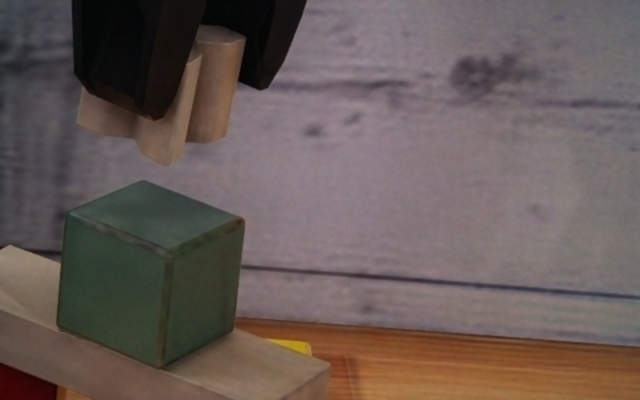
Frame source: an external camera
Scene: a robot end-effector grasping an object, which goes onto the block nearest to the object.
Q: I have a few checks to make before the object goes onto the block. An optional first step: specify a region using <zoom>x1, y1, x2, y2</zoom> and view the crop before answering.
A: <zoom>0, 40, 360, 400</zoom>
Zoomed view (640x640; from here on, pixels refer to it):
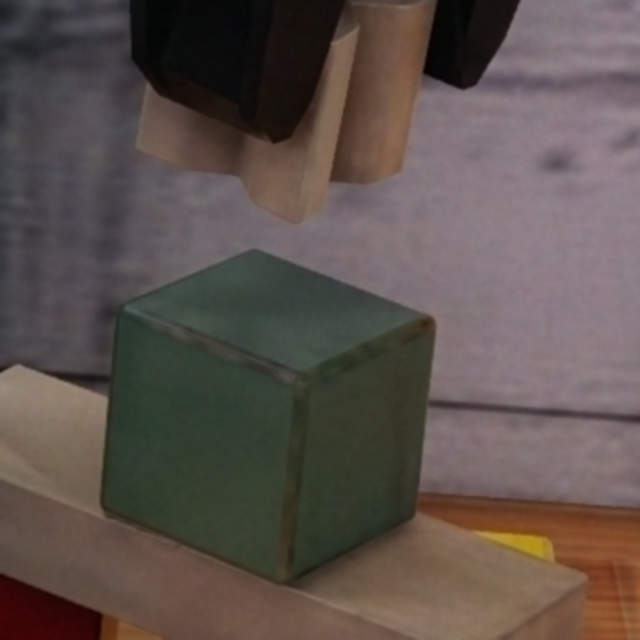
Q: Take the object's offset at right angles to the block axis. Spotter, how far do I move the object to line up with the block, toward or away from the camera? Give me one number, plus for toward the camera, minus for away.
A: +2.0 mm
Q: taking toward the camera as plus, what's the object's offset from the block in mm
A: -2.0 mm
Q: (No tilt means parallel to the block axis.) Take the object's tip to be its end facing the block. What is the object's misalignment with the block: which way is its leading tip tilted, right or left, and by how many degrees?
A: Left, 5 degrees
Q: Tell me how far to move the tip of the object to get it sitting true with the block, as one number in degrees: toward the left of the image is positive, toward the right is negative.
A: -5°
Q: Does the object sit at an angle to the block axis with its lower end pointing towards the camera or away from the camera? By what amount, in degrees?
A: Away, 4°
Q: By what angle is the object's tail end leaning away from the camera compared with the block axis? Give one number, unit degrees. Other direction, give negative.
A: -4
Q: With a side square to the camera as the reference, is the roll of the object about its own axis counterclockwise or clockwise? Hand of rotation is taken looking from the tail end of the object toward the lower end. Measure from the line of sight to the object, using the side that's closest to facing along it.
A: Clockwise
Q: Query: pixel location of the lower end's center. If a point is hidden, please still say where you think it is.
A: x=270, y=161
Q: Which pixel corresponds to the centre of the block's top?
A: x=278, y=308
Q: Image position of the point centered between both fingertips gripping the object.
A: x=316, y=77
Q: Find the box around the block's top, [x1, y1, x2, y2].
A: [111, 242, 442, 379]
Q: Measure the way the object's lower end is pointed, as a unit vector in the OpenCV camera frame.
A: [-0.20, 0.88, 0.44]
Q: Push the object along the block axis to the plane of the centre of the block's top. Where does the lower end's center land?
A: x=256, y=299
